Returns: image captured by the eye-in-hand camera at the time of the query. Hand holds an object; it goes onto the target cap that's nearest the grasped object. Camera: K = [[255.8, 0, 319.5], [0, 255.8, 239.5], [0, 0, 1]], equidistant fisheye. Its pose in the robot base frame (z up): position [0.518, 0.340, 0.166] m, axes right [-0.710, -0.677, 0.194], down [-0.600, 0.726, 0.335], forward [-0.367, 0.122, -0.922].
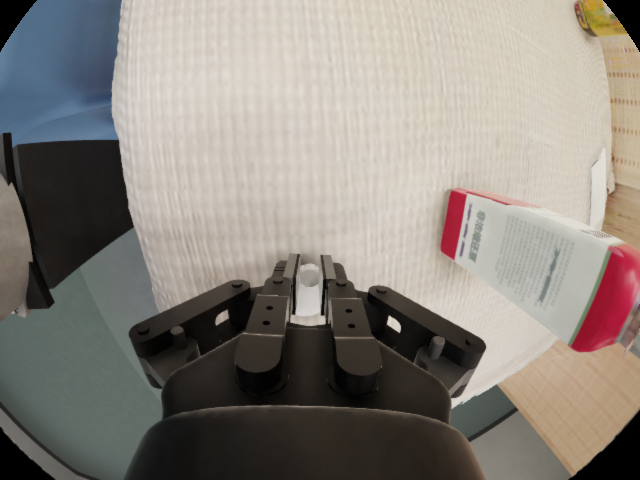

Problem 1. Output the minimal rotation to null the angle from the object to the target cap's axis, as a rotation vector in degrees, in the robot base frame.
[-1, -14, 0]
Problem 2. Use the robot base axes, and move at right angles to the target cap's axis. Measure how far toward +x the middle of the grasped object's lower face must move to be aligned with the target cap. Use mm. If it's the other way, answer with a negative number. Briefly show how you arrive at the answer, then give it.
Move to the right ≈ -6.1 mm, along [-0.54, -0.84, 0.00]
Move away from the viewer ≈ 19.5 mm, along [-0.84, 0.54, 0.00]
x: -6.1 × -0.54 + 19.5 × -0.84 = -13.1 mm
So: -13.1
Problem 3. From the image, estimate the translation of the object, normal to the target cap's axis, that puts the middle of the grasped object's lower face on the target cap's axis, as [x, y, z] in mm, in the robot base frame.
[-13.2, 15.6, 0.0]
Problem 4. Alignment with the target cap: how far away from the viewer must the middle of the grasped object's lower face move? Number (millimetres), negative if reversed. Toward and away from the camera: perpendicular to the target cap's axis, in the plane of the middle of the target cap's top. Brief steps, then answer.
Leading end at (309, 273), target cap at (307, 296)
Gap along the axis ≈ 4.7 mm
Pushed straight on, it lands at (308, 270)
Its miss has a component of 24.1 px toward the viewer
Scale that way ≈ 1.23 px/mm
Offset = 24.1 / 1.23 = 19.6 mm
So: 19.6
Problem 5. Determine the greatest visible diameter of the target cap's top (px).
52 px
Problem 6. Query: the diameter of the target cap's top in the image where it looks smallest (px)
43 px
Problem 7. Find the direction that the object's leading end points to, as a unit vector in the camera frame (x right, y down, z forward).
[-0.02, -0.17, 0.99]
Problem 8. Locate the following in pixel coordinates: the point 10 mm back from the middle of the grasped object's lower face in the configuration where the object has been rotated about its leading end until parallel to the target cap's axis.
(312, 281)
